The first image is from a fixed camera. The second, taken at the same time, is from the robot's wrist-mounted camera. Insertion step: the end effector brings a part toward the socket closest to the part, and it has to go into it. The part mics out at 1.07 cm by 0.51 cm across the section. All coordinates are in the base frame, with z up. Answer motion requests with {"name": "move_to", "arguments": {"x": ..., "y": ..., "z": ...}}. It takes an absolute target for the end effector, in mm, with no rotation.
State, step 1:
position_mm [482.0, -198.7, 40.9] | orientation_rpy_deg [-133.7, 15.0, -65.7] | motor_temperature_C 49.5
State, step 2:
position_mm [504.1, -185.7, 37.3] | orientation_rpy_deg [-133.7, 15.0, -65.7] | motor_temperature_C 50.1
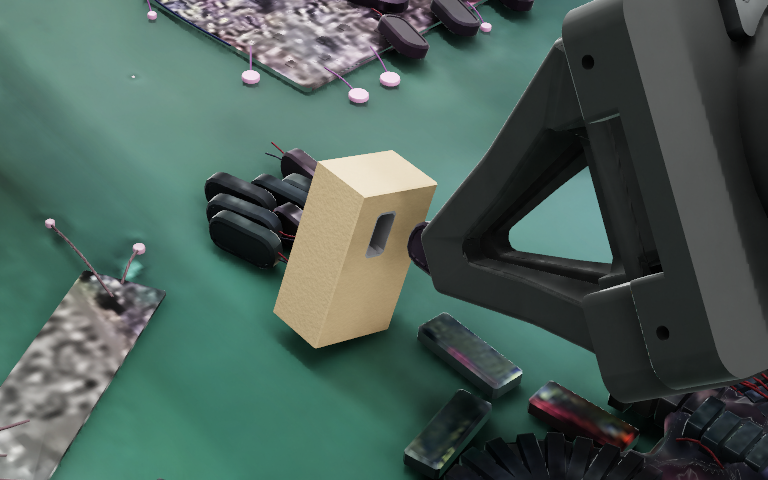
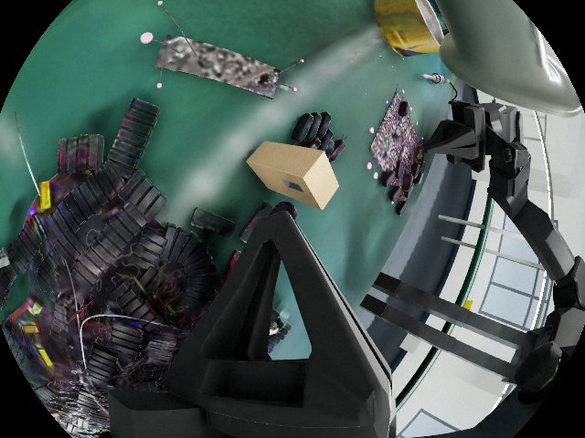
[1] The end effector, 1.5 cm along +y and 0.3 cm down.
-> {"name": "move_to", "arguments": {"x": 504.1, "y": -170.7, "z": 34.3}}
